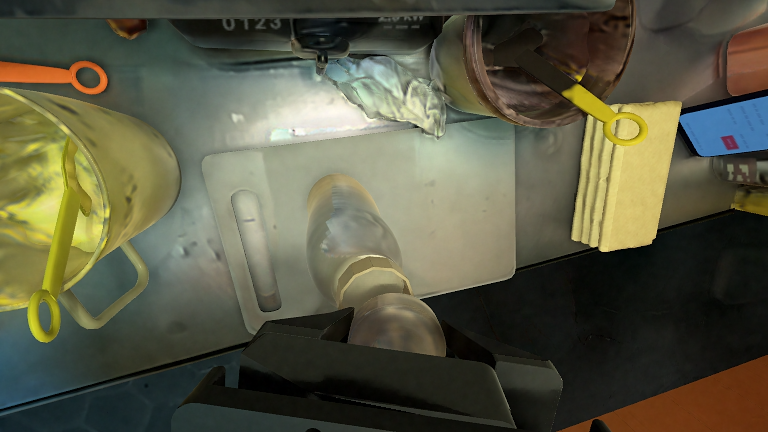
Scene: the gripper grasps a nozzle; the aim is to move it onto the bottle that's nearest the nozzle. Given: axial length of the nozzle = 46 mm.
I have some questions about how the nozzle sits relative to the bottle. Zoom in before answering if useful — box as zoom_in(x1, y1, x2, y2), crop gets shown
zoom_in(260, 200, 450, 390)
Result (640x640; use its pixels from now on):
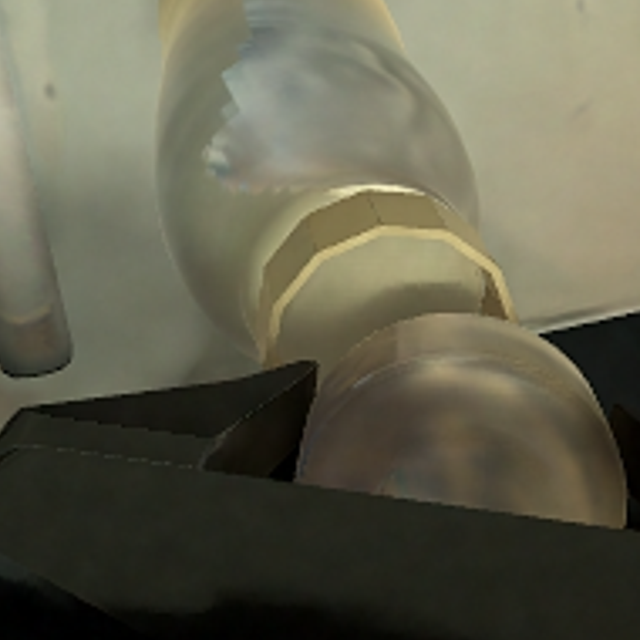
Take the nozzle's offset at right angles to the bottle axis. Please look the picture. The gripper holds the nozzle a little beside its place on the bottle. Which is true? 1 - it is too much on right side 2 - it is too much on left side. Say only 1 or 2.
1
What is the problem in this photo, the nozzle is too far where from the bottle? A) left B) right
B
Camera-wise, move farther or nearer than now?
Nearer
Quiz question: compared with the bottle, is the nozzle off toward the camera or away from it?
Away from it
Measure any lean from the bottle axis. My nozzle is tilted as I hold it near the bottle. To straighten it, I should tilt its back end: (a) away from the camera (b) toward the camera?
a
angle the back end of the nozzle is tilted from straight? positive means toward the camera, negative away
+12°
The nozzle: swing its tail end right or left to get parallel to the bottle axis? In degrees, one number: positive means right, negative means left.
+12
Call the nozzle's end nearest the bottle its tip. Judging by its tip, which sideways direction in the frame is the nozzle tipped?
Right
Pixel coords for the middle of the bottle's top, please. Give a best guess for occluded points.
(394, 345)
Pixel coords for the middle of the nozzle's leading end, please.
(455, 449)
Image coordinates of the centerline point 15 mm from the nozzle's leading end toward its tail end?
(452, 502)
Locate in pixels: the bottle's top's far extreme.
(435, 447)
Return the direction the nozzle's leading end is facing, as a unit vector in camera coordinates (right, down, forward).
[0.05, -0.15, 0.99]
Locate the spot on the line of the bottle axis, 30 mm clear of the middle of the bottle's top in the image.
(439, 462)
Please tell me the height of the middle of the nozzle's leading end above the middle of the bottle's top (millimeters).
10.9 mm
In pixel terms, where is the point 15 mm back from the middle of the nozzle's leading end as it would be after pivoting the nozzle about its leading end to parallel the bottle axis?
(482, 513)
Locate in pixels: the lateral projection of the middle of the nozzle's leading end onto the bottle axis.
(408, 383)
